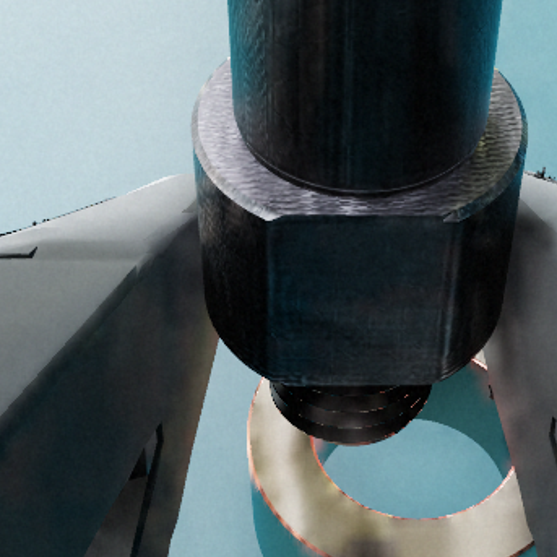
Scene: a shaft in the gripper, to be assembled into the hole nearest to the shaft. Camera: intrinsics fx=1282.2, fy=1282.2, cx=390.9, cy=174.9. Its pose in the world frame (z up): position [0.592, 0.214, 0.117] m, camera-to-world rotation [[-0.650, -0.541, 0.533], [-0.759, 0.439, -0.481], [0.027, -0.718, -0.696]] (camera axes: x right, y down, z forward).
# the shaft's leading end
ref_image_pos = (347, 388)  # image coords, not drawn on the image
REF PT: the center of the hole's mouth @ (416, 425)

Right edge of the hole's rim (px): (520, 429)
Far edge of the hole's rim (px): (417, 343)
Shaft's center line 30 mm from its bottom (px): (358, 68)
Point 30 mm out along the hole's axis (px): (437, 123)
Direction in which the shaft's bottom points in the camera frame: [-0.05, 0.73, 0.68]
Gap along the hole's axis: 2.2 mm
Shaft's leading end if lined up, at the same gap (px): (417, 408)
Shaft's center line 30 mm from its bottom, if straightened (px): (348, 73)
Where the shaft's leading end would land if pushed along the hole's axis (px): (347, 406)
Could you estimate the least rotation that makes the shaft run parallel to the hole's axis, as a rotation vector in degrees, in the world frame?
[-1, 0, 0]
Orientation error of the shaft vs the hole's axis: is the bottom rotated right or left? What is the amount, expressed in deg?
Left, 1°
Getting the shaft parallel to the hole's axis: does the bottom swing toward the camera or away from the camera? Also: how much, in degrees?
Away, 1°
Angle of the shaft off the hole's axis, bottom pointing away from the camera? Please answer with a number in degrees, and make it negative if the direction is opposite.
-1
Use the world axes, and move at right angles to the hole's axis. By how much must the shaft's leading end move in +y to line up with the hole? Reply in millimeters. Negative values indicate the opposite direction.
-2.8
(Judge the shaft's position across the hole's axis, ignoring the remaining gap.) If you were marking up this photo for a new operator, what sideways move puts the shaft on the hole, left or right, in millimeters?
Right, 5.2 mm
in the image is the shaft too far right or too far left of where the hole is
too far left
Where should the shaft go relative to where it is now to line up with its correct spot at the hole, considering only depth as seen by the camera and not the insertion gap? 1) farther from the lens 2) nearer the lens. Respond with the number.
2
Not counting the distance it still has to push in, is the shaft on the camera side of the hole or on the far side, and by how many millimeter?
On the far side, 1.5 mm.
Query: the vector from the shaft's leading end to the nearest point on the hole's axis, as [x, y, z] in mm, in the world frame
[-4.6, -2.8, 0.0]
